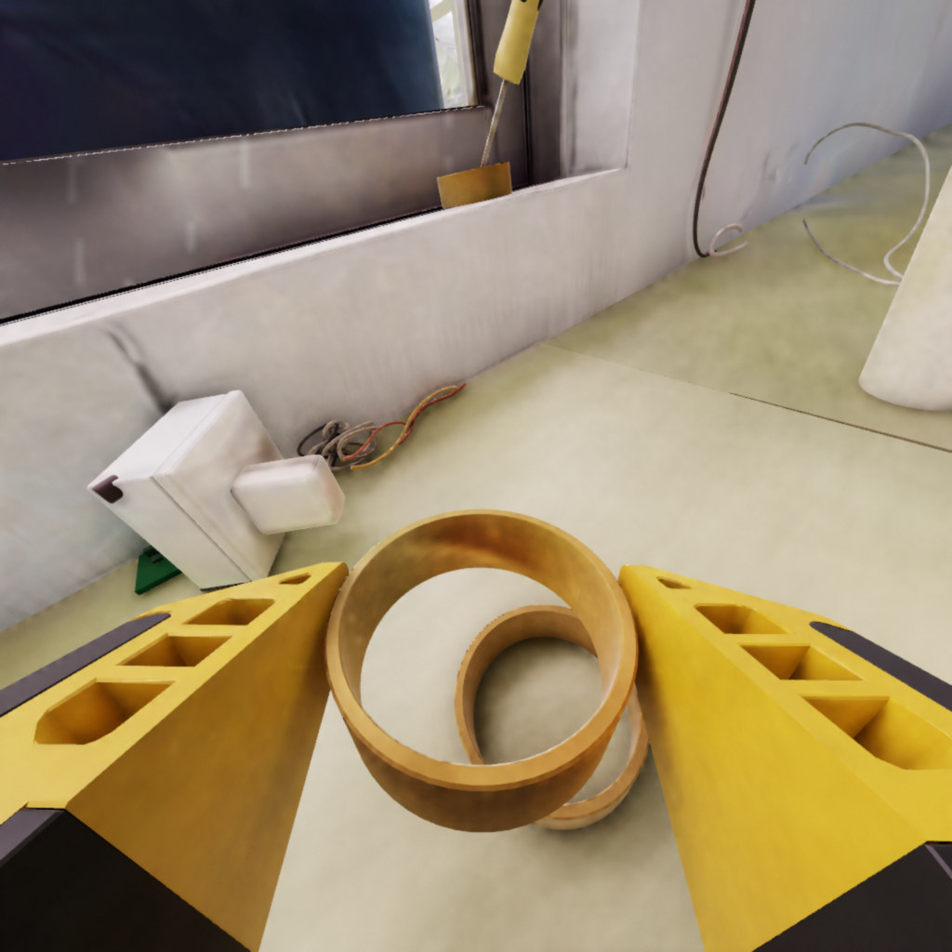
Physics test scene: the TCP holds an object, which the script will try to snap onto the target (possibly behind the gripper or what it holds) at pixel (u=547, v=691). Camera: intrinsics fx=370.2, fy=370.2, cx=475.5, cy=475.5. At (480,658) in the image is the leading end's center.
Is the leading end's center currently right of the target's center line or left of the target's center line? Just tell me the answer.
Left
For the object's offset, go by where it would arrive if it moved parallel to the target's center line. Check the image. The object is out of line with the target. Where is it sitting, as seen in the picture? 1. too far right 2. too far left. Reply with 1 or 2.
2
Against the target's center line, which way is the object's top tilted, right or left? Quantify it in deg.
9° right
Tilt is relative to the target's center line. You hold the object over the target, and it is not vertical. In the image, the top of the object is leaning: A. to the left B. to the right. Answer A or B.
B
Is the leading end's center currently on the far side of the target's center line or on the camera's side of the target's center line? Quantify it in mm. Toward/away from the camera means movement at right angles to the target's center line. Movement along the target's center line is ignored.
3 mm to the camera's side
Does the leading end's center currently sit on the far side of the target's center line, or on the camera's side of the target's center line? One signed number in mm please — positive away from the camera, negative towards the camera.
-3
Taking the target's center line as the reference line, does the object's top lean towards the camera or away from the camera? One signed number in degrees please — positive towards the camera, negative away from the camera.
-6
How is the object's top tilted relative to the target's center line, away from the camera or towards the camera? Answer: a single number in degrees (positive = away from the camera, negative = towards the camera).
+6
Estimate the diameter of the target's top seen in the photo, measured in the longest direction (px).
221
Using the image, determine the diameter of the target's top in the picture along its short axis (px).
192
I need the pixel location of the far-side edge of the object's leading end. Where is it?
(467,561)
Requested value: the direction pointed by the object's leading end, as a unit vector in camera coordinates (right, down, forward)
[0.01, 0.83, 0.56]
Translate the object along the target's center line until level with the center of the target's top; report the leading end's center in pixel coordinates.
(498,711)
